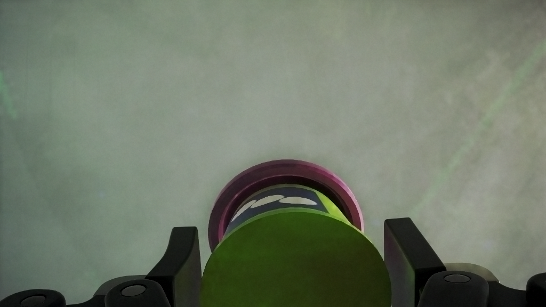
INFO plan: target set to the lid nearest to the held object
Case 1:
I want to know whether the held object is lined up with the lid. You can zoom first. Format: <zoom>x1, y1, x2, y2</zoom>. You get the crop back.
<zoom>170, 47, 430, 307</zoom>
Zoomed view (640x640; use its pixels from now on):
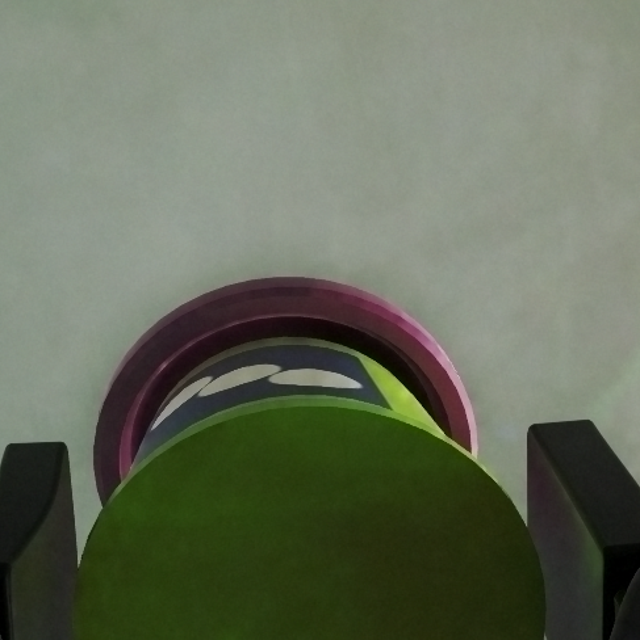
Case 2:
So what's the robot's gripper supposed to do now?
Swing the held object's back end 5° away from the viewer, pivoting on its leading end. Then slide it straight in.
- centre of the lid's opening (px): [285, 461]
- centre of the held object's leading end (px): [287, 465]
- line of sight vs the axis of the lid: 24°
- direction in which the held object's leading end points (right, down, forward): [0.01, -0.21, 0.98]
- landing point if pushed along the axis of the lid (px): [287, 456]
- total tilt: 5°
